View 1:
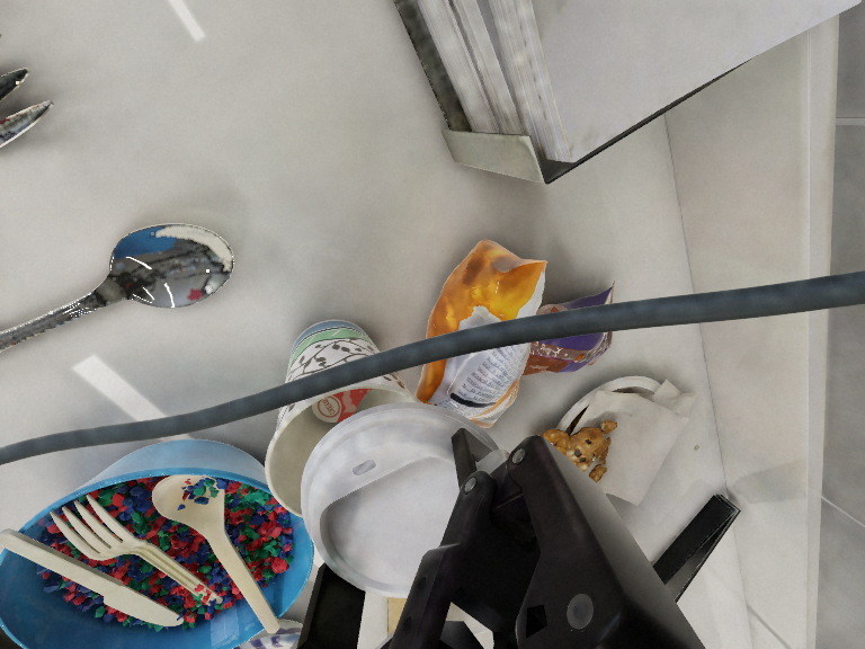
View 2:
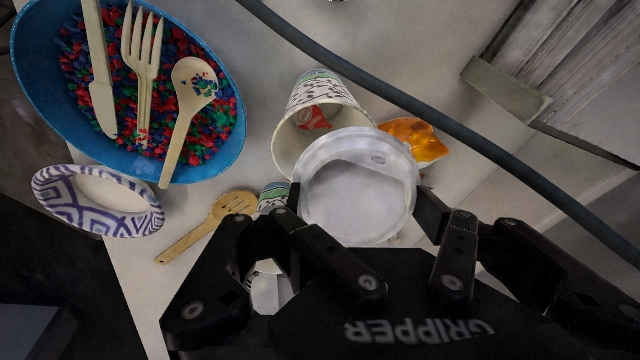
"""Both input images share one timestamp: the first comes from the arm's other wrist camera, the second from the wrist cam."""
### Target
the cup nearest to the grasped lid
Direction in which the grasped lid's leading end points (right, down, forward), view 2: [0.03, -0.42, 0.91]

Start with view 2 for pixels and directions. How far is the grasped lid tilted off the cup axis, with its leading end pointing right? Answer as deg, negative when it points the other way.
+1
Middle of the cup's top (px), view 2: [326, 151]

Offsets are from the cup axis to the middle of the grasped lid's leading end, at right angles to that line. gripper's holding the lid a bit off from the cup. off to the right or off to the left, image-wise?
to the right

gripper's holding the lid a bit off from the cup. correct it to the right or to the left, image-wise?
to the left
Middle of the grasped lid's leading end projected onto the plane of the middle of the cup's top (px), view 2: [346, 156]

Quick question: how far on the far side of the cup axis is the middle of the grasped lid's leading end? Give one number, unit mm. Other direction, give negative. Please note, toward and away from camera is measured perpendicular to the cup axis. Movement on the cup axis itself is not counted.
+9

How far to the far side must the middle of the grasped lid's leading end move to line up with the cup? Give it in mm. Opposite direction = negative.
-9
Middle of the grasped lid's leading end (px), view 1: [407, 497]
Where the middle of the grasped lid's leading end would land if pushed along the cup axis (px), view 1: [386, 439]
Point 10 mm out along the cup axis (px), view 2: [327, 159]
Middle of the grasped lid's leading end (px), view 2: [354, 190]
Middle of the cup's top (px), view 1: [357, 459]
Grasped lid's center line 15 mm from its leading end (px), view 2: [356, 201]
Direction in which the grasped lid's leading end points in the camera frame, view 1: [-0.04, -0.30, 0.95]

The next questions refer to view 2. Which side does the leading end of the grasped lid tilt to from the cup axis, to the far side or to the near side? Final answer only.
Far side

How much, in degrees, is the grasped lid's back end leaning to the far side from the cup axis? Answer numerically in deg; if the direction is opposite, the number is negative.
-18
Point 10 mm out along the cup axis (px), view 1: [360, 472]
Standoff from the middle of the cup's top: 40 mm
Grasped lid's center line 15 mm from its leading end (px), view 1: [406, 522]

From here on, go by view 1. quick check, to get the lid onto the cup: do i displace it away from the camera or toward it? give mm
away from the camera, 6 mm

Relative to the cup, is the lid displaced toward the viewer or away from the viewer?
Toward the viewer

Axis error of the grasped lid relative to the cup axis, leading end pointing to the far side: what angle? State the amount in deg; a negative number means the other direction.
+11

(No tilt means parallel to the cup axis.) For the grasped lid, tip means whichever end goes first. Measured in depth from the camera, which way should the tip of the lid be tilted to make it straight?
Toward the camera
